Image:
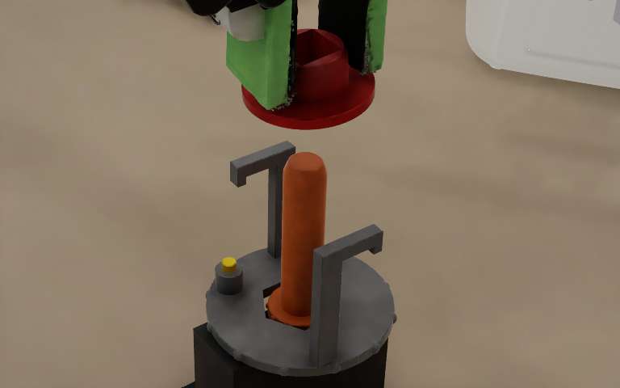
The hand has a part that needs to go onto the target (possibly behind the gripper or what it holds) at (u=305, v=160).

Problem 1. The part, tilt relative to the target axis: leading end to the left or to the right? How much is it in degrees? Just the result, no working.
Right, 3°
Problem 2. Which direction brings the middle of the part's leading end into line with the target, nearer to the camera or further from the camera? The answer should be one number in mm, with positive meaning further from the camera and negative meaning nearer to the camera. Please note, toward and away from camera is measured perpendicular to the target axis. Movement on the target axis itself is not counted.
0.3
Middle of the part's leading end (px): (308, 92)
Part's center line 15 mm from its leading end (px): (307, 49)
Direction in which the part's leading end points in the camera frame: [0.03, 0.79, 0.61]
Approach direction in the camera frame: [-0.03, 0.81, 0.59]
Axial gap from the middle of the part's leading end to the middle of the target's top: 25.1 mm
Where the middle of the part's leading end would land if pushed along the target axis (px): (306, 161)
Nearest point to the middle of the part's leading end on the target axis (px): (307, 92)
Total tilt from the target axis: 4°
